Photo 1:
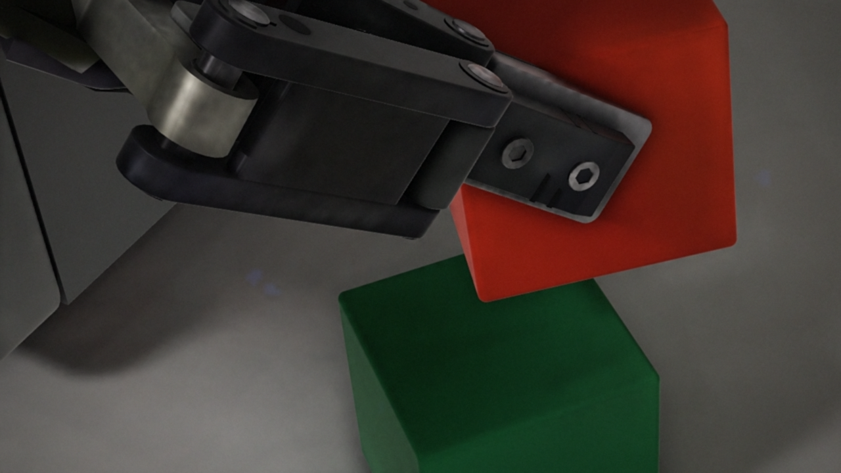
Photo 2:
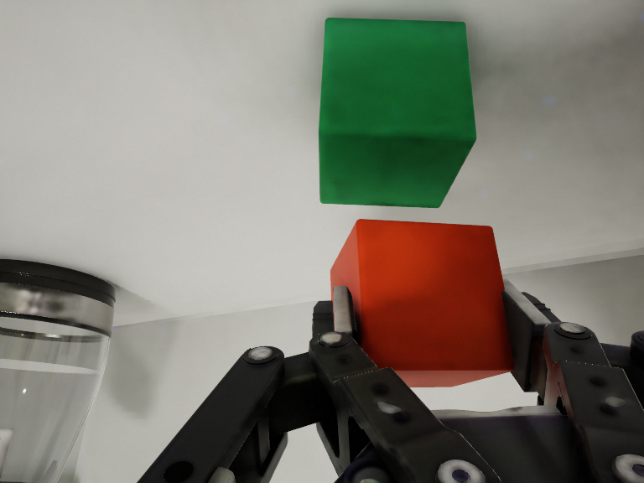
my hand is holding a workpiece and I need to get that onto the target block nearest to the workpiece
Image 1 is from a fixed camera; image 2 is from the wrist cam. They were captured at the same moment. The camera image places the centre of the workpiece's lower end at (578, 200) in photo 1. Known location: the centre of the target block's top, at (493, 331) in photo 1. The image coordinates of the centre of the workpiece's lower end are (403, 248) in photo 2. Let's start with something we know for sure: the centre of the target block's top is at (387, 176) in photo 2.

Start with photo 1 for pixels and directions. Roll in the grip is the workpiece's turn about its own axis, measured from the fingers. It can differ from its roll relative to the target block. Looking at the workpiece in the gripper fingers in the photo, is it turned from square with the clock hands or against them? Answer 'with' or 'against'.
with

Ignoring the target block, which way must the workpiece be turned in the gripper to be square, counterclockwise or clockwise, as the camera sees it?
It must be turned counterclockwise in the gripper.

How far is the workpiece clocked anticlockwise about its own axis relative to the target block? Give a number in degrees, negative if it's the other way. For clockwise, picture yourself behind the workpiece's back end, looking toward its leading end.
-10

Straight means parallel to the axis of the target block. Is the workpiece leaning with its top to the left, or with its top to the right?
Top to the left

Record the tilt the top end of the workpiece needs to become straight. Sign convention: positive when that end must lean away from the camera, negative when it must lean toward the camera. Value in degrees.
-3°

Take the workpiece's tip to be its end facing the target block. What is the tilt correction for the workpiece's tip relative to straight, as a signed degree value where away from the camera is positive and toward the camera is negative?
+3°

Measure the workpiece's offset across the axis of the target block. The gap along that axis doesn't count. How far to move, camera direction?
16.6 mm toward the camera.

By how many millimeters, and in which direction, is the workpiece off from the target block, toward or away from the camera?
16.6 mm away from the camera

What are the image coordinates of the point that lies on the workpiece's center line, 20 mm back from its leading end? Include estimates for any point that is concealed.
(568, 117)

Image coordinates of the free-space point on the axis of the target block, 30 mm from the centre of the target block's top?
(484, 217)

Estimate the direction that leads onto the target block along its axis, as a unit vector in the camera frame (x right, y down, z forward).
[0.08, 0.74, 0.66]

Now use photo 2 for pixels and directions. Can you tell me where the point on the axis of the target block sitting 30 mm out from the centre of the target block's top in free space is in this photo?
(388, 255)

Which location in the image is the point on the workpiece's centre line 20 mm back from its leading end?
(408, 298)

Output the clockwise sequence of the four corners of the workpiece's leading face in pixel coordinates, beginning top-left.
(356, 216), (493, 224), (437, 272), (329, 268)

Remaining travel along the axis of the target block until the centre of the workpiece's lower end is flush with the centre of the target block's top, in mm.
18.7 mm

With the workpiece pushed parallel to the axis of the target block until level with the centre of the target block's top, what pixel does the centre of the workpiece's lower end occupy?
(402, 205)

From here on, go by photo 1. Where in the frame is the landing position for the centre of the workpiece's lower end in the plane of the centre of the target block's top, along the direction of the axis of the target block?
(580, 269)

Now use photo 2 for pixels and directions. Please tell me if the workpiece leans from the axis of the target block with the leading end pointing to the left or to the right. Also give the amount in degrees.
5° left

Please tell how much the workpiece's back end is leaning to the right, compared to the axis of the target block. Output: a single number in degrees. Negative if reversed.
5
